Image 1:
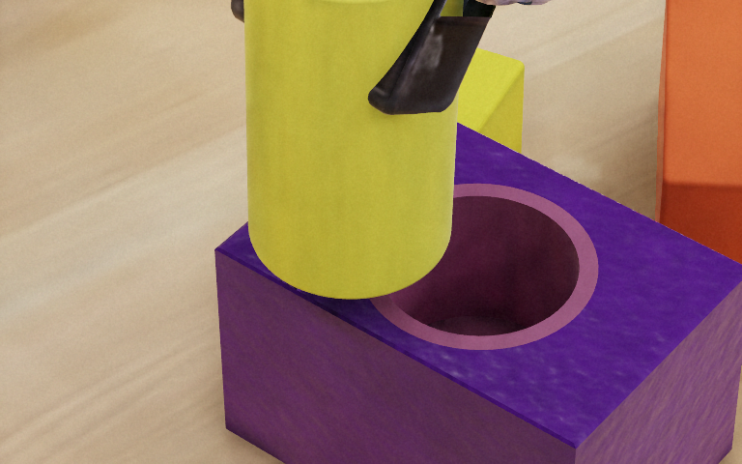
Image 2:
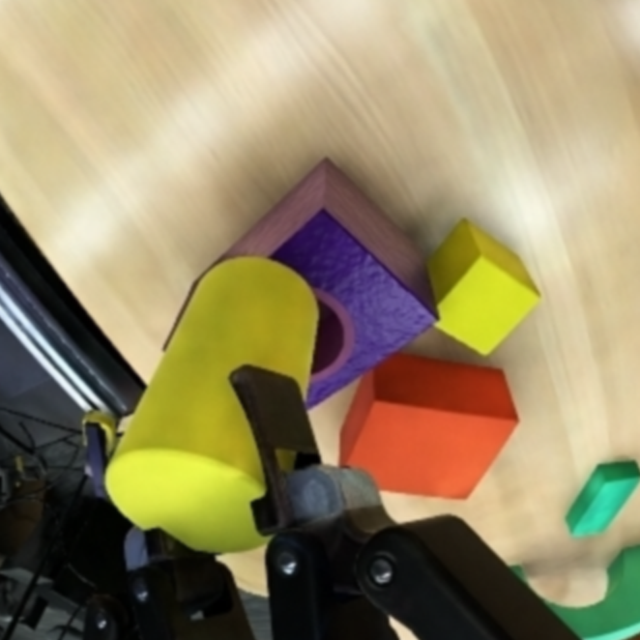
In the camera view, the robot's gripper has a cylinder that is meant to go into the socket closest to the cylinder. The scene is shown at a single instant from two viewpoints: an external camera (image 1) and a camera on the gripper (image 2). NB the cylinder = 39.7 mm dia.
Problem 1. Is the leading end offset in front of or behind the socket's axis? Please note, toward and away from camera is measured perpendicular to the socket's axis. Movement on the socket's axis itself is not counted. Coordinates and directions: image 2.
in front
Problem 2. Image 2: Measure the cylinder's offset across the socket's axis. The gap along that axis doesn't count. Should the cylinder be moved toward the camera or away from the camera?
away from the camera
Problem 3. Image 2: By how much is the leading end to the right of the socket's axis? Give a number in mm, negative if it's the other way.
-13
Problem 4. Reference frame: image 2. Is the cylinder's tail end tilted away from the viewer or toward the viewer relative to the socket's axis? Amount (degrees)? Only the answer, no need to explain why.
1° away
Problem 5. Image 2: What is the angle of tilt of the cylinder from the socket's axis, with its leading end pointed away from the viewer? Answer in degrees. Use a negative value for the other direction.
-1
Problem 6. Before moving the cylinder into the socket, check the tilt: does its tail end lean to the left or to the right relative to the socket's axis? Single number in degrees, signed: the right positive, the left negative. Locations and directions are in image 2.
-2
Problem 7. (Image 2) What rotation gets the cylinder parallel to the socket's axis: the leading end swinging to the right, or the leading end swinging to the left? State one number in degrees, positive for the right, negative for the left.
-2
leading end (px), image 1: (349, 228)
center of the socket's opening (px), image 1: (478, 264)
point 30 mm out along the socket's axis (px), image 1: (481, 153)
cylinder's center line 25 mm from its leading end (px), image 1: (351, 135)
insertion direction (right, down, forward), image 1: [0.01, 0.73, 0.68]
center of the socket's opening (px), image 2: (289, 337)
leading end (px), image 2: (256, 308)
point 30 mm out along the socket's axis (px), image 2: (281, 391)
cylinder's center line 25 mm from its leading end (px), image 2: (240, 360)
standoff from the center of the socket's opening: 21 mm
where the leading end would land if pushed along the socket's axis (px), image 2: (264, 275)
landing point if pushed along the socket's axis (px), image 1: (351, 305)
